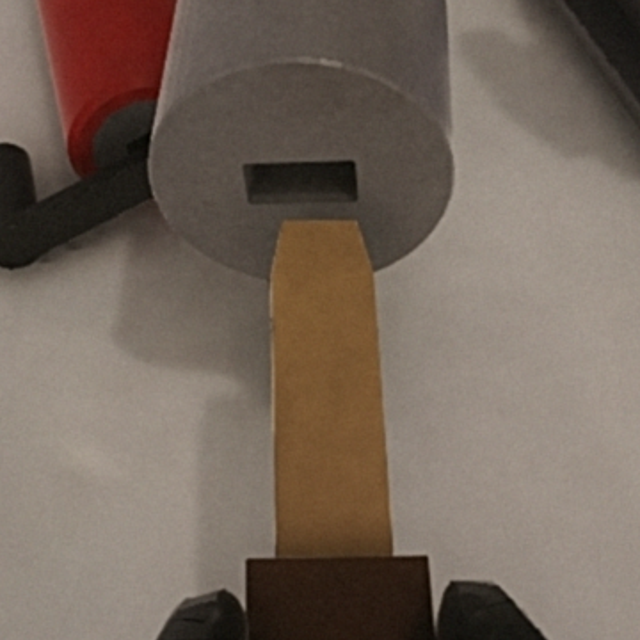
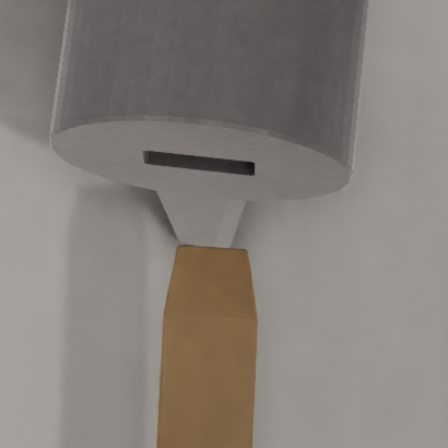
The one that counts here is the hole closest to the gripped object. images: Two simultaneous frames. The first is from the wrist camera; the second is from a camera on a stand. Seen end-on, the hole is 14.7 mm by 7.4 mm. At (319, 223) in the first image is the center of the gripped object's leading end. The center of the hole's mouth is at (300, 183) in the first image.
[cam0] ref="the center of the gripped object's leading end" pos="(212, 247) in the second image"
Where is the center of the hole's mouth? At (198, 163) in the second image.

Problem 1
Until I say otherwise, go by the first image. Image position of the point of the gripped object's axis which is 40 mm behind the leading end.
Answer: (332, 529)
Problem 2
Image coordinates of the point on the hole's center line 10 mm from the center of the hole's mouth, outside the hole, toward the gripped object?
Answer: (297, 237)
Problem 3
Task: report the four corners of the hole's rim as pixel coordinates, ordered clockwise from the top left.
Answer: (241, 163), (355, 160), (358, 202), (248, 204)
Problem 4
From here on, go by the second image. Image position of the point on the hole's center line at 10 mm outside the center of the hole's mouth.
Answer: (190, 236)
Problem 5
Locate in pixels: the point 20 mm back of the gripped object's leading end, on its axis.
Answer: (204, 403)
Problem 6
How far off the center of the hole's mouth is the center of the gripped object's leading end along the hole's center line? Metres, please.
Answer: 0.0121 m
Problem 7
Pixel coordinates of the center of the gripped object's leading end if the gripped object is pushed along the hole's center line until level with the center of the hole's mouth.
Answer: (222, 157)
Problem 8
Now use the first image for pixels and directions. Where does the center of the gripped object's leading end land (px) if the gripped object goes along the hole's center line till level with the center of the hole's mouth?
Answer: (322, 156)
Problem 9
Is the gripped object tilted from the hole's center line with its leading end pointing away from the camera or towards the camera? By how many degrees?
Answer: towards, 7°
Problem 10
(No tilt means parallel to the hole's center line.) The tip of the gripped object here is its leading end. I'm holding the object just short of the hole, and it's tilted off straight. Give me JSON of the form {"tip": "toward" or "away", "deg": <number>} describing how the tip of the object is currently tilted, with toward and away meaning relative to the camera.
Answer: {"tip": "toward", "deg": 7}
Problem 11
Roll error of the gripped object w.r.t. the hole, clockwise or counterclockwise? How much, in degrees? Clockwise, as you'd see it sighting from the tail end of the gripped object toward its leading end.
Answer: clockwise, 6°
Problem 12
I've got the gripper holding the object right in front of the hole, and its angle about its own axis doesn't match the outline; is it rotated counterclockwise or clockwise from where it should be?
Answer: It's rotated 6° clockwise from where it should be.
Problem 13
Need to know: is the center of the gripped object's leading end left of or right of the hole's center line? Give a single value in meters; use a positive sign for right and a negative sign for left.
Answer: +0.0026
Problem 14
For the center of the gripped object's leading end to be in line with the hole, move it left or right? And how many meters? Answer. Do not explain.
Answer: left, 0.0026 m
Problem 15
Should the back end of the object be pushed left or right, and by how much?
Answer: Left, 4°
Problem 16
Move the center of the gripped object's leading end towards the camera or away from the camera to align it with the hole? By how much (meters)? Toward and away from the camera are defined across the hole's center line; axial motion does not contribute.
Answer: away, 0.0049 m
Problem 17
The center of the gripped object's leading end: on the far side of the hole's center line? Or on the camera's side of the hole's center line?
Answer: camera's side
